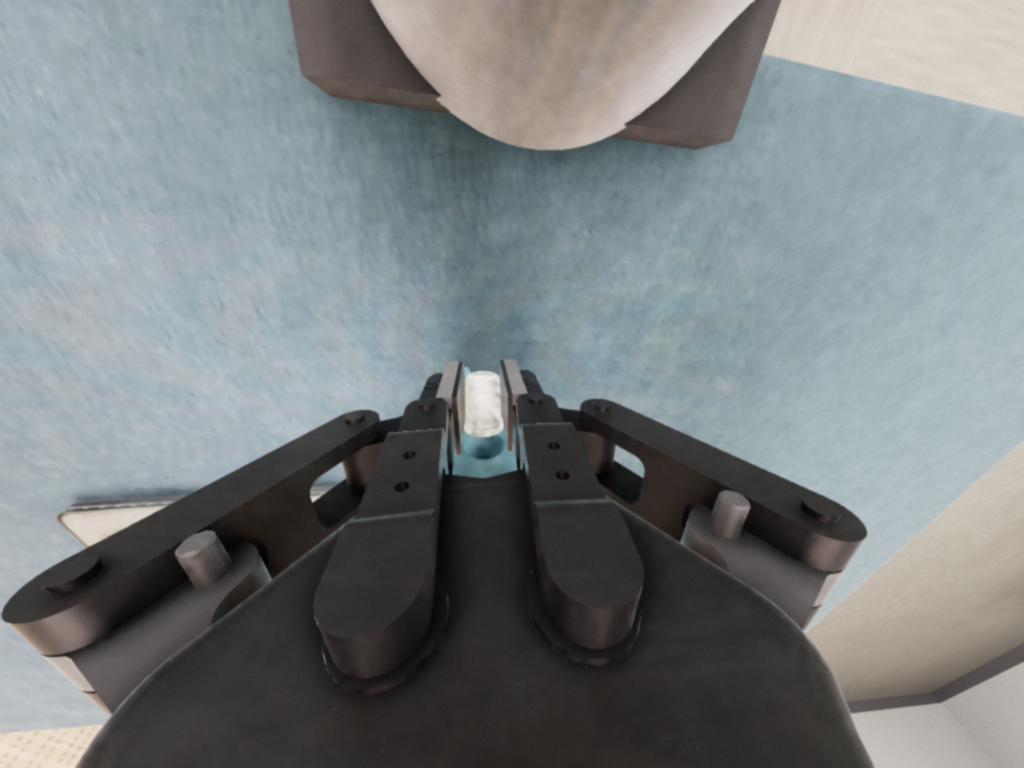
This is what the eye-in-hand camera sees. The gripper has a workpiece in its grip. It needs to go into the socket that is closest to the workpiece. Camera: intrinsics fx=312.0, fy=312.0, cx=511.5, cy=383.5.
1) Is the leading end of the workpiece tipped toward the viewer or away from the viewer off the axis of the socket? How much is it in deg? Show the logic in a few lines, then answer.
If it were straight, the workpiece would be seen about 53° from end-on
It's seen about 63° from end-on
Its rear end leans 63 - 53 = 10° away from the viewer, so its leading end points toward the viewer
=> toward, 10 degrees
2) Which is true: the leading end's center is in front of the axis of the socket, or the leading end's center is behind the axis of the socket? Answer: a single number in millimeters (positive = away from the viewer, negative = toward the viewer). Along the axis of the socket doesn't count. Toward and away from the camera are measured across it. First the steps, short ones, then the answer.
Leading end at (483, 427), socket at (484, 445)
Gap along the axis ≈ 9.0 mm
Pushed straight in, it lands at (484, 444)
Its miss has a component of 0.4 px away from the viewer
Scale that way ≈ 1.53 px/mm
Offset = 0.4 / 1.53 = 0.3 mm
=> 0.3
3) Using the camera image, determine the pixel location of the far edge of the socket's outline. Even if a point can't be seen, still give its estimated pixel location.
(483, 432)
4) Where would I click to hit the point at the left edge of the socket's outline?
(463, 445)
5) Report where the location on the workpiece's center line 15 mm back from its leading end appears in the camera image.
(482, 394)
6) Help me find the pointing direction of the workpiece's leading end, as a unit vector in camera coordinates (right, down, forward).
[-0.01, 0.94, 0.33]
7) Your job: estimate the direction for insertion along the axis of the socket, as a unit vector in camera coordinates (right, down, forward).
[-0.03, 0.87, 0.49]
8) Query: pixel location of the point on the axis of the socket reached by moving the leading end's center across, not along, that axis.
(483, 428)
